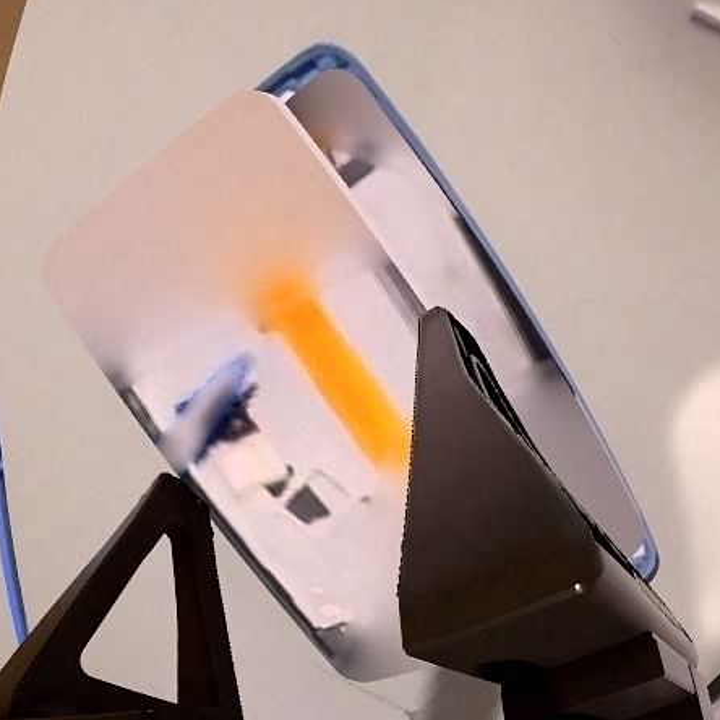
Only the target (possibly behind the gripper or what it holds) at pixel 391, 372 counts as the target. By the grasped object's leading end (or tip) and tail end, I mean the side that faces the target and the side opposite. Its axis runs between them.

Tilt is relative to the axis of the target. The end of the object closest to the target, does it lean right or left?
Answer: It leans left.

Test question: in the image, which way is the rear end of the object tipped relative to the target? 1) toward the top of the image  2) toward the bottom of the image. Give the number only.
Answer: 2

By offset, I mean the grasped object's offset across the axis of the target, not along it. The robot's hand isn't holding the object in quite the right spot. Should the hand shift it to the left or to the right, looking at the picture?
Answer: It should shift it to the right.

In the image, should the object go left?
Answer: No

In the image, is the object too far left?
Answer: Yes

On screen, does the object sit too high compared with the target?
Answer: No

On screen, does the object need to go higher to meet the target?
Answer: Yes

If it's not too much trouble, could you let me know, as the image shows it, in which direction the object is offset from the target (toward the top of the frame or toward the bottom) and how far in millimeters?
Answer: Toward the bottom of the frame, 11 mm
